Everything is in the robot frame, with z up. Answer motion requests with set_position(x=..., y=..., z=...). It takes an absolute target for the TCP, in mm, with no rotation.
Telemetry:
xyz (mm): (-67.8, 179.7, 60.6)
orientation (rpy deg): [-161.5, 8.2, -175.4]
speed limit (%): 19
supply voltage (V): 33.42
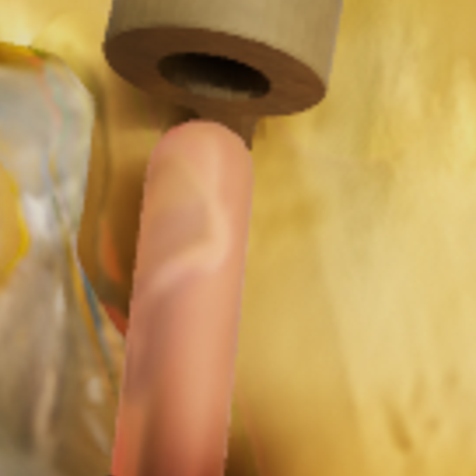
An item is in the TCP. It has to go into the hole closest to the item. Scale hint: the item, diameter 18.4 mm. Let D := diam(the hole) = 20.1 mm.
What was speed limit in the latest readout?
19%
